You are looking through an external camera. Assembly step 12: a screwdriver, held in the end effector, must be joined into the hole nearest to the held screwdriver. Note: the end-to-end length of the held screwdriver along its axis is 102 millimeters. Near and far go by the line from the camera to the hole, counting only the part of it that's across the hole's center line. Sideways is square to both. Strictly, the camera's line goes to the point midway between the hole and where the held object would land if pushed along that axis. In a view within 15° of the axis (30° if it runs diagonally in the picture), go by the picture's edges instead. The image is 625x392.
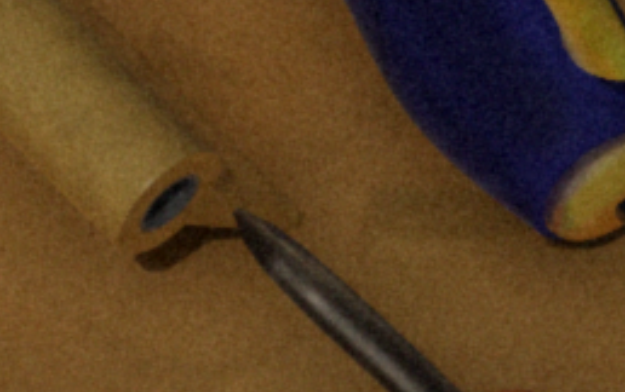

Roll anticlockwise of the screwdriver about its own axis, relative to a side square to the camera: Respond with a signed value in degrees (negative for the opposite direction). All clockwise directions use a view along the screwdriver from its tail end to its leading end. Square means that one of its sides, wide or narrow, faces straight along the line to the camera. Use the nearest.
16
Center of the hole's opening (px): x=169, y=203
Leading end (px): x=236, y=210
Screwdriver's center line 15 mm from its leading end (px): x=322, y=296
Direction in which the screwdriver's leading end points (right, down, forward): [-0.65, -0.63, 0.42]
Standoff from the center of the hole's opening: 6.9 mm
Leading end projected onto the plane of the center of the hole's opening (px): x=196, y=171
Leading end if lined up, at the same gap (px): x=208, y=242
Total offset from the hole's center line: 4.9 mm
